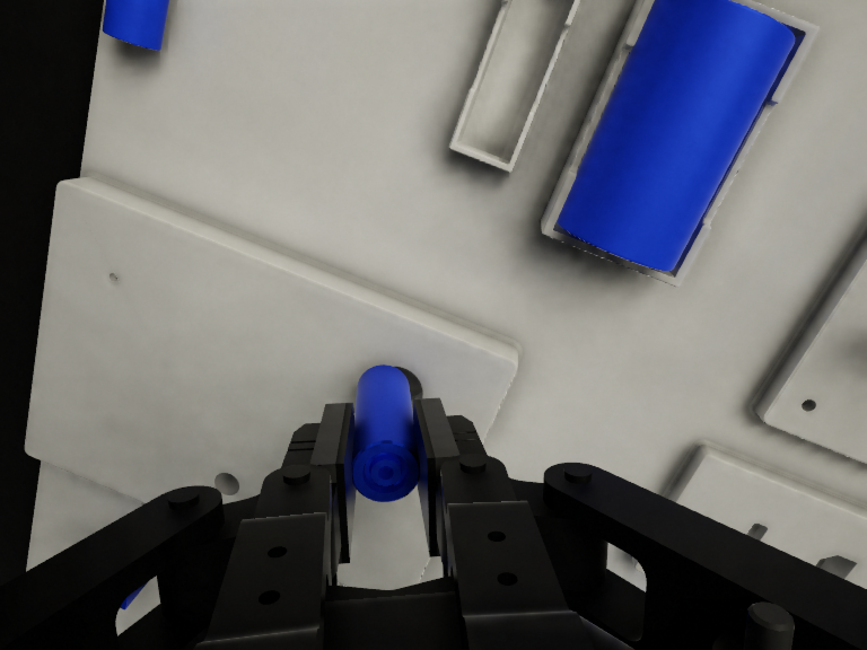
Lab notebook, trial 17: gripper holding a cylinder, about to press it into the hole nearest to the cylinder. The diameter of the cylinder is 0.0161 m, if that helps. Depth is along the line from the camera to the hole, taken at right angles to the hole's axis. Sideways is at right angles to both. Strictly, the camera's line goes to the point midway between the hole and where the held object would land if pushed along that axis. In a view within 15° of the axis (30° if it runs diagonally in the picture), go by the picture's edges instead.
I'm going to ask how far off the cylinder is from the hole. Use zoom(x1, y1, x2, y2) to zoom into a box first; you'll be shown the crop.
zoom(240, 290, 440, 490)
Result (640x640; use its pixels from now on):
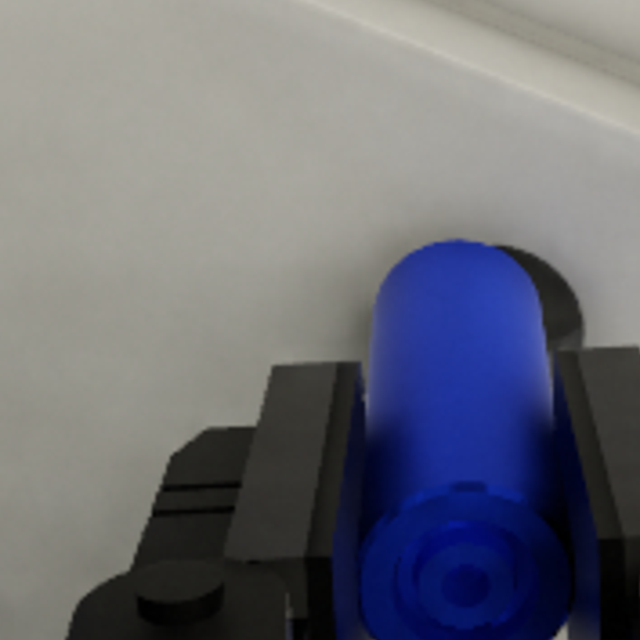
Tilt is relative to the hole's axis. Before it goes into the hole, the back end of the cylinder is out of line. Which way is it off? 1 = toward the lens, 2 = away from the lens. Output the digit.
1
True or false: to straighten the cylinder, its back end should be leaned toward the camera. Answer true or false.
false
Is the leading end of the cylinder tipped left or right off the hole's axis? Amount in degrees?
12° left
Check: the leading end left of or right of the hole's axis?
Left
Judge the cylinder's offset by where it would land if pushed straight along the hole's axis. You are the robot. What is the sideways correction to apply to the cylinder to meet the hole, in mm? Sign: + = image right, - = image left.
+3.9 mm
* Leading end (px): (457, 316)
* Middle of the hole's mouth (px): (497, 325)
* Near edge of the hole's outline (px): (533, 256)
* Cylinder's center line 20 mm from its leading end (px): (460, 407)
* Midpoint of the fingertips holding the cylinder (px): (464, 506)
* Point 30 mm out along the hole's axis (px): (422, 480)
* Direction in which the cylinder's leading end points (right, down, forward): [-0.09, -0.29, 0.95]
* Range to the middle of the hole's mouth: 19.0 cm
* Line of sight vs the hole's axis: 28°
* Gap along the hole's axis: 3.0 mm
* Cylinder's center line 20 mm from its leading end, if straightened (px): (404, 414)
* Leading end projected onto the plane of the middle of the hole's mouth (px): (464, 303)
